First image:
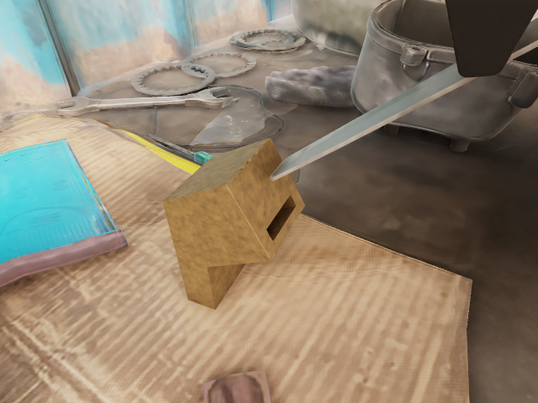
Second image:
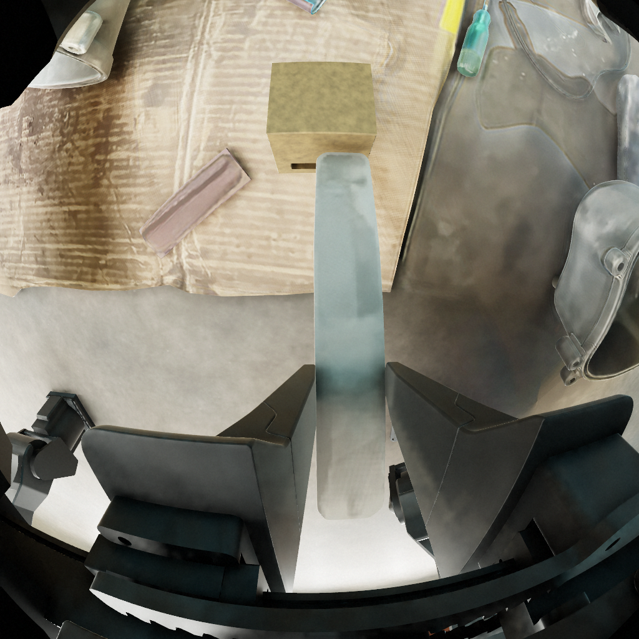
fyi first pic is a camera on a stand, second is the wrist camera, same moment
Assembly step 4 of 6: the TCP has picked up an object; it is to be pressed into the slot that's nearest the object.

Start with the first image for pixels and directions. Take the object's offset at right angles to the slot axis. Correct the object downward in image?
Yes
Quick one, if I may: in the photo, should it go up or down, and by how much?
Down, 22.6 mm
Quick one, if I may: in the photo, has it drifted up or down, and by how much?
Up, 22.6 mm
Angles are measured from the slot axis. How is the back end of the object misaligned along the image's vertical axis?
Tilted up
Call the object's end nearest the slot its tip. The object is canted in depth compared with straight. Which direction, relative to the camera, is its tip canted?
Away from the camera
